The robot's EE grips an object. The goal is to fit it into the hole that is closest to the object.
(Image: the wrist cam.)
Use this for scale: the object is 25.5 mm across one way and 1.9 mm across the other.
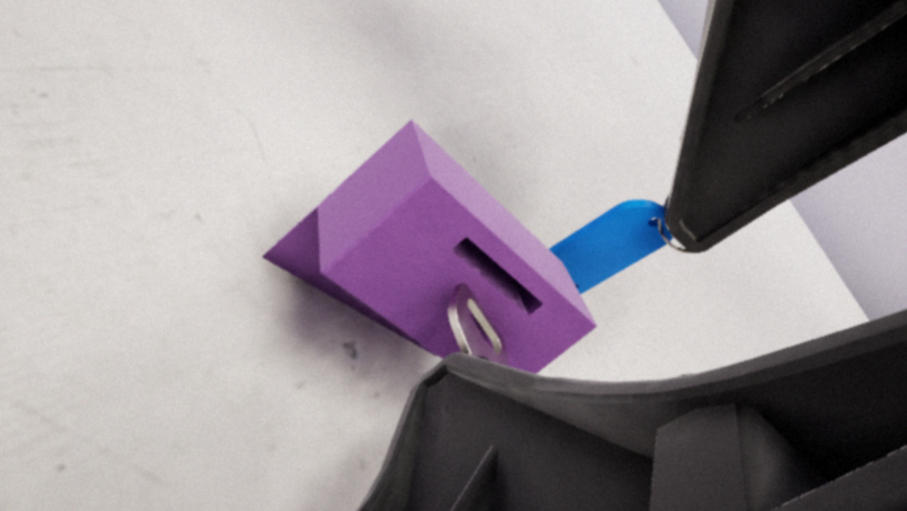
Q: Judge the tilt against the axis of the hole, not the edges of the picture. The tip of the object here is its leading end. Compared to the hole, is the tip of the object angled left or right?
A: Right.
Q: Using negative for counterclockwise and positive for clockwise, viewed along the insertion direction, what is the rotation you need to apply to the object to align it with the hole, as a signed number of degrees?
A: -12°
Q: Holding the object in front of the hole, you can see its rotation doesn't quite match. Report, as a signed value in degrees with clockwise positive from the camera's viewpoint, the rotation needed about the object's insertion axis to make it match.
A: -12 degrees
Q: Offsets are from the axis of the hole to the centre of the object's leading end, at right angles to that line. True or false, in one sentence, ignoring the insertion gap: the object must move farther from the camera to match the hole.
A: False, it must not move farther from the camera.
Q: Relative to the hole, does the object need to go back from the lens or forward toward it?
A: Forward toward the lens, 6.5 mm.
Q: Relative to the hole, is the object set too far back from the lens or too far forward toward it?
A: Too far back from the lens, 6.5 mm.
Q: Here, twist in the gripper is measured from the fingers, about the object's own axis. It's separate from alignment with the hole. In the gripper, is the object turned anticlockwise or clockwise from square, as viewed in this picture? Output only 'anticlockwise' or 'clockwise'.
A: clockwise
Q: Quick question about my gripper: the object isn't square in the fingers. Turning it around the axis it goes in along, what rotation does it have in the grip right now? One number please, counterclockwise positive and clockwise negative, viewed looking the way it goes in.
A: -15°
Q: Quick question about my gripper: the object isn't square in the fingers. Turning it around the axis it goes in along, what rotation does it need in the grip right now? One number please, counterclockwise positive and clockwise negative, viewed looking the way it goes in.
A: 15°
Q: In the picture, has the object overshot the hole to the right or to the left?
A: It has overshot to the left.
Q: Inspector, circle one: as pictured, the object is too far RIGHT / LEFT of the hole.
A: Left
